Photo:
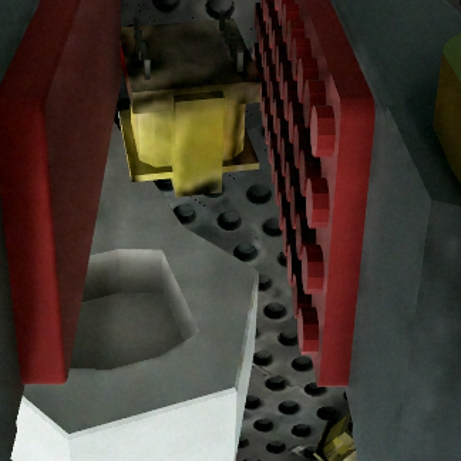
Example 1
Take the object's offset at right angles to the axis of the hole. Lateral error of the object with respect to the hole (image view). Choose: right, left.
Right

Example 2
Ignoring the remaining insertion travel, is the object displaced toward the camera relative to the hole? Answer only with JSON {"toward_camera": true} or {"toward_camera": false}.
{"toward_camera": true}

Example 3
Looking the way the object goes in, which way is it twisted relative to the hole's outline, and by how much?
Clockwise, 9.0°

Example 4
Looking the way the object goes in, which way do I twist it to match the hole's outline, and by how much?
Counterclockwise, 9.0°

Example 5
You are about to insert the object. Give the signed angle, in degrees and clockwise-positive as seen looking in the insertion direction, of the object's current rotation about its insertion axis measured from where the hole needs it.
+9.0°
